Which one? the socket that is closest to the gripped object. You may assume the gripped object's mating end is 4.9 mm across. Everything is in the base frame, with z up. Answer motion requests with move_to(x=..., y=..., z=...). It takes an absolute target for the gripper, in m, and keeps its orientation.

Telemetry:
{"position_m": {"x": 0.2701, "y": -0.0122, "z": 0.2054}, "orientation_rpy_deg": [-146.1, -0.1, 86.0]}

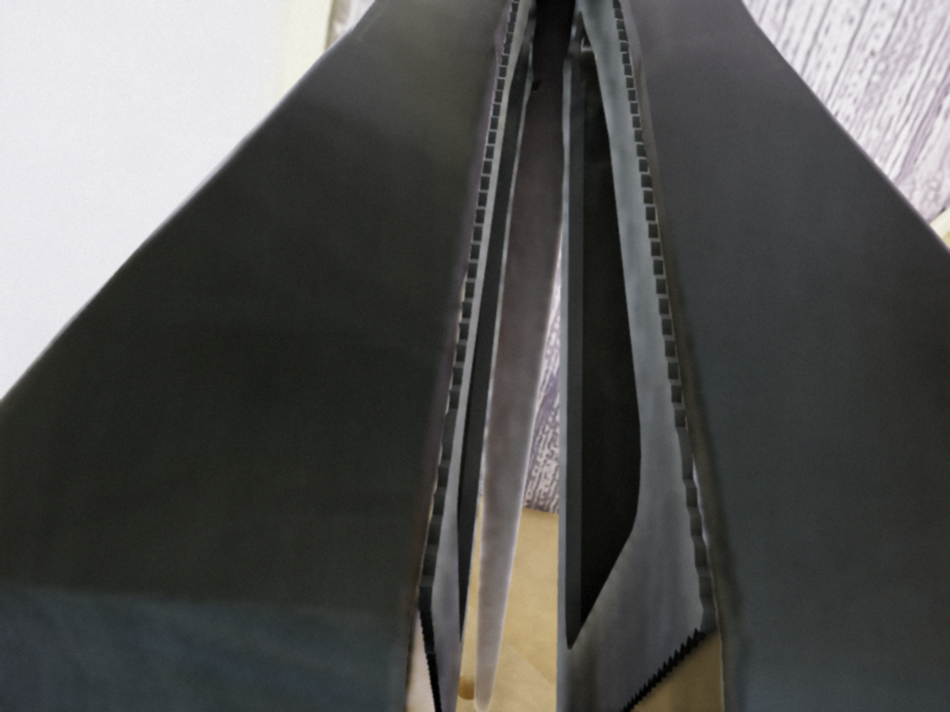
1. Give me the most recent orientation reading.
[-146.1, -0.1, 86.0]
